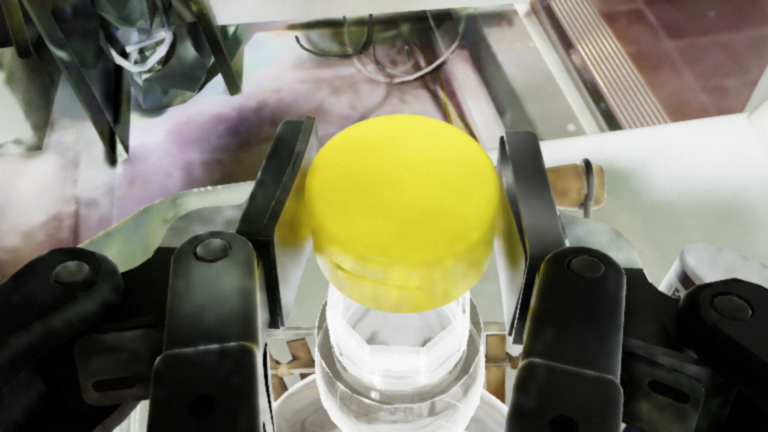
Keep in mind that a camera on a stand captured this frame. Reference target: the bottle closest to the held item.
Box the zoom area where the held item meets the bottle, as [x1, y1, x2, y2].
[280, 110, 560, 390]
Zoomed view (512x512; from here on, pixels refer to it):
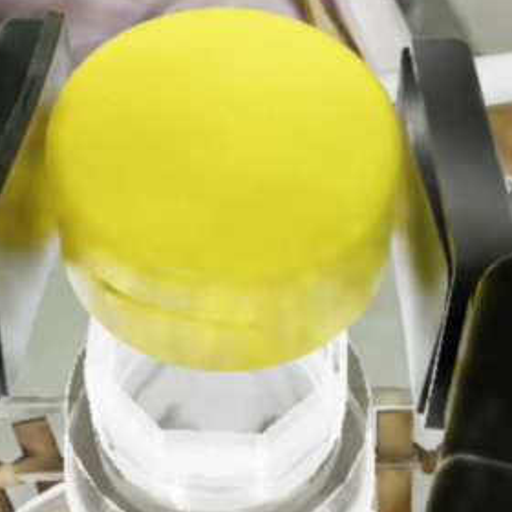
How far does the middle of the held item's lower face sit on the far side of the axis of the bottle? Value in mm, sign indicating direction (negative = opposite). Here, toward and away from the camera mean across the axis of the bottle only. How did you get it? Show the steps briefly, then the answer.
Lower end at [224, 229], bottle at [217, 327]
Gap along the axis ≈ 7.0 mm
Pushed straight on, it lands at [224, 267]
Its miss has a component of 59.4 px to the far side
Scale that way ≈ 7.81 px/mm
Offset = 59.4 / 7.81 = 7.6 mm
Answer: 7.6
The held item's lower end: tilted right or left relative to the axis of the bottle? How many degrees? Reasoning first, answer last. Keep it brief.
Lower end at [224, 229]
10 mm back along its center line: [223, 170]
If it were straight, that would be at [225, 168]
The difference has a component of 1.6 px left
At about 10.15 px/mm, that's 1.6 / 10.15 = 0.2 mm
Its top leans asin(0.2 / 10) = 1° that way, so its lower end points right
Answer: right, 1°
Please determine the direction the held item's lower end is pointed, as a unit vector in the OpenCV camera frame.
[0.03, 0.60, 0.80]
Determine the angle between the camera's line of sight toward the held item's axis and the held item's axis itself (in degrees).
36°
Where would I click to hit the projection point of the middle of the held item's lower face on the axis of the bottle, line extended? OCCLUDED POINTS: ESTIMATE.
[217, 289]
